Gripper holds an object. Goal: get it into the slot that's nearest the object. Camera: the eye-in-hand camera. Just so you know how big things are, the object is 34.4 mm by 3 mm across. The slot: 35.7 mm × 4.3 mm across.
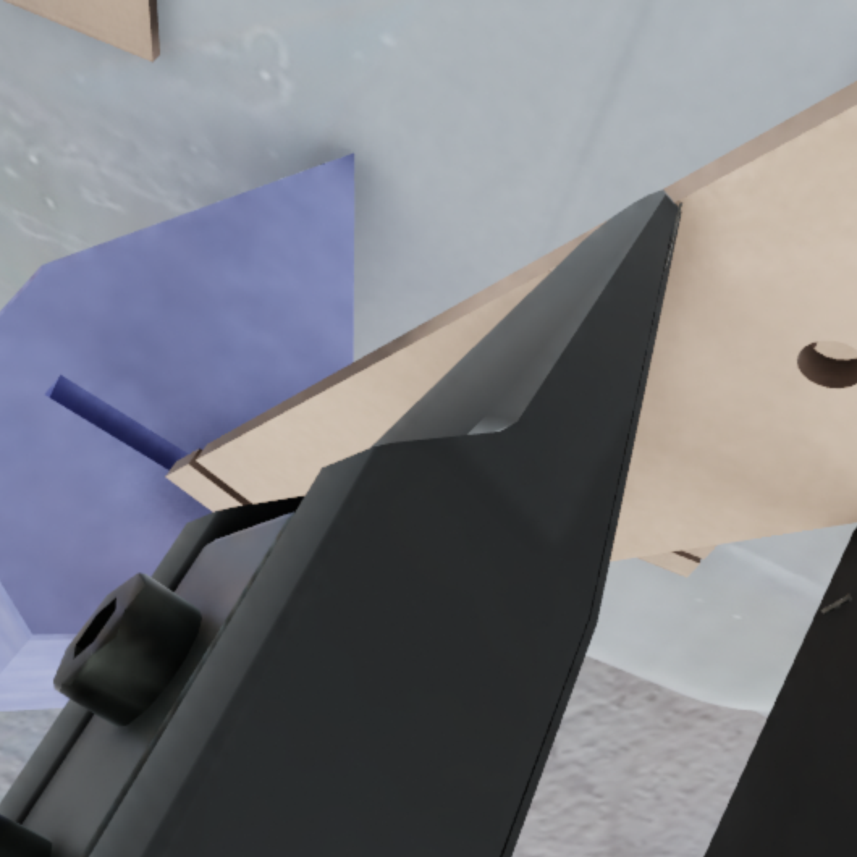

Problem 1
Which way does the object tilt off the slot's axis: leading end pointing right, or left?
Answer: Left
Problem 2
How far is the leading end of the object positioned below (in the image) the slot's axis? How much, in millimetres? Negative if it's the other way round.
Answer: 13.2
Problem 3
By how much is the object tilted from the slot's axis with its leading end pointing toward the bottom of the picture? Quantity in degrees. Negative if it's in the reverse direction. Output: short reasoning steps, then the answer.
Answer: Leading end at x=260, y=535
50 mm back along its center line: x=442, y=478
If it were straight, that would be at x=420, y=406
The difference has a component of 60.8 px toward the bottom of the picture
At about 7.68 px/mm, that's 60.8 / 7.68 = 7.9 mm
Its back end leans asin(7.9 / 50) = 9° that way, so its leading end points toward the top of the picture
Answer: -9
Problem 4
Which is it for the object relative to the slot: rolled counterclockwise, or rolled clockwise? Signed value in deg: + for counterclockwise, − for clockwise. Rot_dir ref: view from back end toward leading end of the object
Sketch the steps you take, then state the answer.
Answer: Across its leading end, its midline runs from x=170, y=468 to x=343, y=597
Matched to the slot, that would run from x=167, y=473 to x=345, y=592
So it's rolled about 3° clockwise
Answer: -3
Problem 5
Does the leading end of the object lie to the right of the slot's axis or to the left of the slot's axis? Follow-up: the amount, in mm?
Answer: 16.5 mm right
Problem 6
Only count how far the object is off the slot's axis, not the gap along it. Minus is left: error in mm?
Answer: 16.5 mm
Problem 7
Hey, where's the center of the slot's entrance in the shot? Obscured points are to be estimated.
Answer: x=156, y=448
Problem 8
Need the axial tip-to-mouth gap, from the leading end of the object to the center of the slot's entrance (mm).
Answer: 6.0
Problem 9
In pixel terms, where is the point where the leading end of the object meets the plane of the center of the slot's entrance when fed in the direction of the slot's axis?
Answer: x=247, y=547
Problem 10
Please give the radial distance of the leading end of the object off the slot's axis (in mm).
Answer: 21.1
